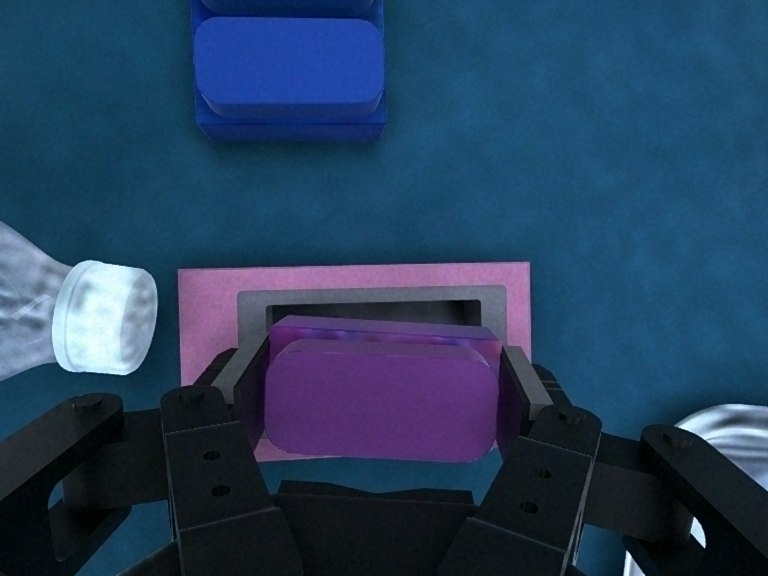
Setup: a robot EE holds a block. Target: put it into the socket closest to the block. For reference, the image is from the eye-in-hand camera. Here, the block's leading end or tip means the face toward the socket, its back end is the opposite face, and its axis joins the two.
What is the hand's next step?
Swing the block's back end 7° right and 4° up in the image, pivoting on its leading end. Twist it 4° counterclockwise, as seen from its back end. Move the block 2.4 mm up in the image. Then guide it straight in.
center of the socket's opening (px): [376, 360]
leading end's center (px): [384, 370]
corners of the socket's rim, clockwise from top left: [265, 305], [481, 299], [483, 412], [268, 423]
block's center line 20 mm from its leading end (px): [384, 388]
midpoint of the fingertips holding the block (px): [383, 373]

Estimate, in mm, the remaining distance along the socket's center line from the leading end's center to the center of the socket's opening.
Unclear from nearly end-on: probably 0 to 19 mm. A look from the side would help.
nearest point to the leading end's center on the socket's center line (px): [378, 362]
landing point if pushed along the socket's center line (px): [383, 367]
